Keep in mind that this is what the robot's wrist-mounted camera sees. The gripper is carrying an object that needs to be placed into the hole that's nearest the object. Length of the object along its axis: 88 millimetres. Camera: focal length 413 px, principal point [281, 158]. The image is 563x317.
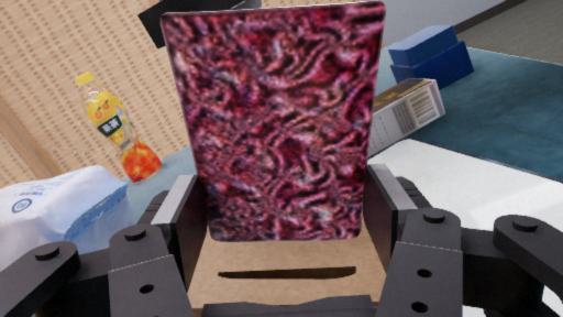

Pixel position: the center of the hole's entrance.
[287, 274]
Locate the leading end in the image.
[285, 240]
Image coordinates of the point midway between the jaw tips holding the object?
[283, 198]
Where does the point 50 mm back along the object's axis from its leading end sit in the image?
[279, 132]
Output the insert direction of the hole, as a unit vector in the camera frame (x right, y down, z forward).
[0.05, 0.85, 0.52]
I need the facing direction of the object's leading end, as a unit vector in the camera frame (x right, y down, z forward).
[0.04, 0.77, 0.63]
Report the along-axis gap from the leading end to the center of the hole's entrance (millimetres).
27.8 mm
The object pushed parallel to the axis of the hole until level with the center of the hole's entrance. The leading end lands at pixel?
[288, 290]
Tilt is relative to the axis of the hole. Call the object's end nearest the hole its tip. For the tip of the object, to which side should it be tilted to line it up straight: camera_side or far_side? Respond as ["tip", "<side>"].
["tip", "camera_side"]
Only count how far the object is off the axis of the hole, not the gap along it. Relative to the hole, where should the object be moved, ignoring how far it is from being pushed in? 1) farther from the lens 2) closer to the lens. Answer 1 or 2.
1
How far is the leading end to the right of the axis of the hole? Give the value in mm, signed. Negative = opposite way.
0.4
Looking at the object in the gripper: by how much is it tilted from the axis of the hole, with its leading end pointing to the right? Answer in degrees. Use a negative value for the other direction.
0
